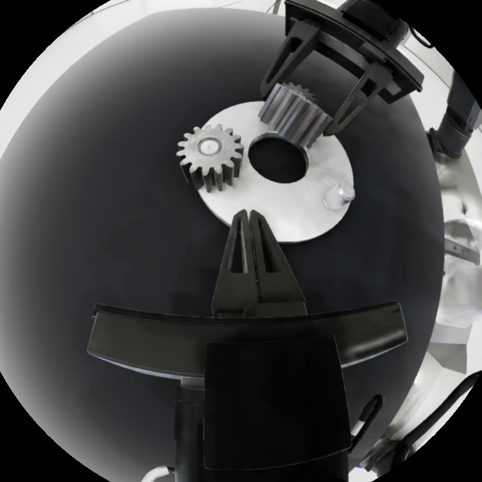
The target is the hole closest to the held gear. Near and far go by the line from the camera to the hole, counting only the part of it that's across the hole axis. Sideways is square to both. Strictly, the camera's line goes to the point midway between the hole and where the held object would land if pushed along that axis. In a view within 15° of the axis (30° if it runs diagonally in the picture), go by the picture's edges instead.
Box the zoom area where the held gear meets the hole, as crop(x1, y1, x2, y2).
crop(220, 80, 350, 210)
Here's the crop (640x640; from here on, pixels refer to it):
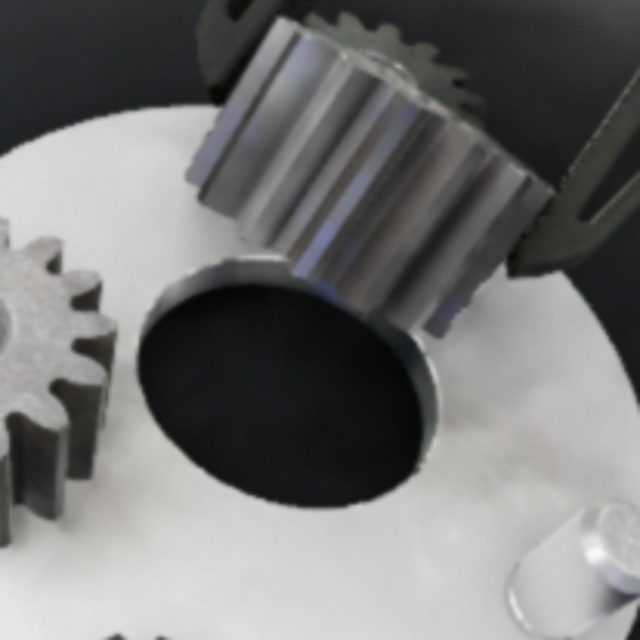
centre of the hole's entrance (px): (293, 371)
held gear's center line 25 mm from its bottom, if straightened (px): (373, 115)
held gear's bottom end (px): (320, 245)
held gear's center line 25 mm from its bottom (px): (417, 104)
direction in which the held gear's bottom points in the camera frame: [-0.41, 0.51, 0.75]

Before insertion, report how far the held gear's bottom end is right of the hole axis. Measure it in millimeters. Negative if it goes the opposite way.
-3.6

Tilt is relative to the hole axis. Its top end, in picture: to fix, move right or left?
left

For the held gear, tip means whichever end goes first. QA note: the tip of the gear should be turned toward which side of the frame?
Right

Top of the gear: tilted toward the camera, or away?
Away
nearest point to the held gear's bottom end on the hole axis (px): (339, 268)
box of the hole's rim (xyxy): [136, 257, 439, 507]

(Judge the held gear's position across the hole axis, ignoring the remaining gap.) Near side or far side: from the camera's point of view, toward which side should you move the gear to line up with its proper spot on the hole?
Near side
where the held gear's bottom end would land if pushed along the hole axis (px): (277, 350)
